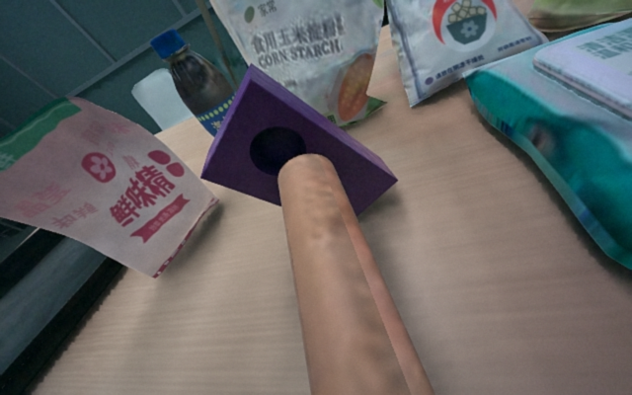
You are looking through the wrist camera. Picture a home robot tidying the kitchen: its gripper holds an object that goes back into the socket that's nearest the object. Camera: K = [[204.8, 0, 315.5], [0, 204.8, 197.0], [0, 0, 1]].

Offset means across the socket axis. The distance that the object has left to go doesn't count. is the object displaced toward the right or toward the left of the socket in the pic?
toward the right
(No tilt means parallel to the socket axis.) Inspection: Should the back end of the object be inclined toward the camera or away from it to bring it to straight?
The back end should be inclined 4° toward the camera.
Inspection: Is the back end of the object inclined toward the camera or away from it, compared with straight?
The back end is inclined 4° away from the camera.
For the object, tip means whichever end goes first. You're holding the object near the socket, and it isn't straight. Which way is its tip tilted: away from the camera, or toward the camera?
toward
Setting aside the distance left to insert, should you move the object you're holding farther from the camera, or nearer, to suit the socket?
Nearer
